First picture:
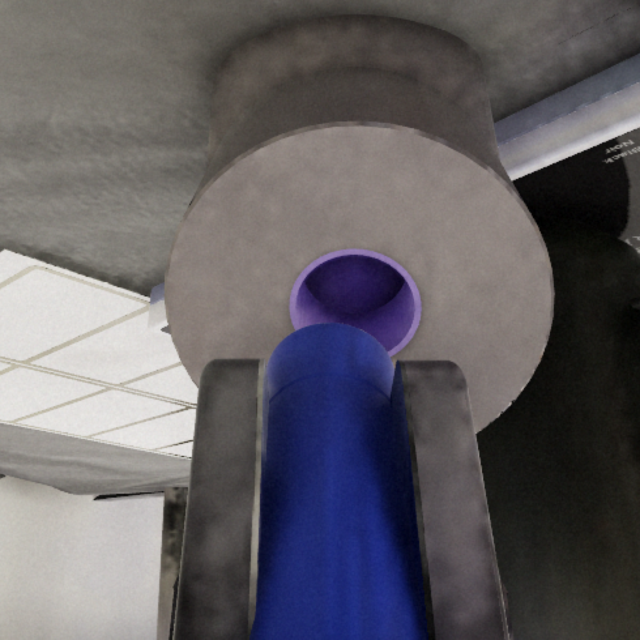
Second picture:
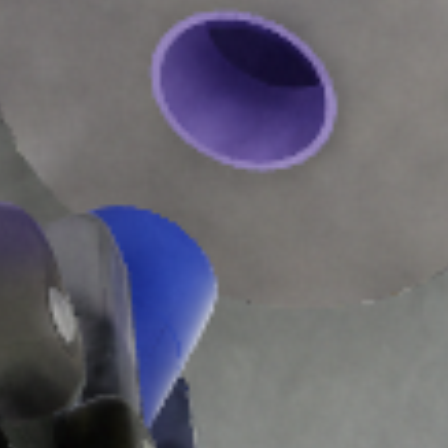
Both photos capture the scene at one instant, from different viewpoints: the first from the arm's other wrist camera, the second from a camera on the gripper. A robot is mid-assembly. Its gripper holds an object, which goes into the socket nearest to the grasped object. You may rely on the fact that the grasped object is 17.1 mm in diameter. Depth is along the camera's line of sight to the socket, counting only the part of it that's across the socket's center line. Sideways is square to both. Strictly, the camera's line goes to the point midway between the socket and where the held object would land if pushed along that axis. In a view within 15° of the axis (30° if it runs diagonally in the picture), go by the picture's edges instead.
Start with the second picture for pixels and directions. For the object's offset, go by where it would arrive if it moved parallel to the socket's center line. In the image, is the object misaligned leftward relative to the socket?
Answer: Yes

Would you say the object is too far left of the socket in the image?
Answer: Yes

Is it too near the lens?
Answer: No

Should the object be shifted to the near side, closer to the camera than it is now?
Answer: Yes

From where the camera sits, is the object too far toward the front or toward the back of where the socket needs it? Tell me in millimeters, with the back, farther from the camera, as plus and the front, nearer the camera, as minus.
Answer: +5.9 mm
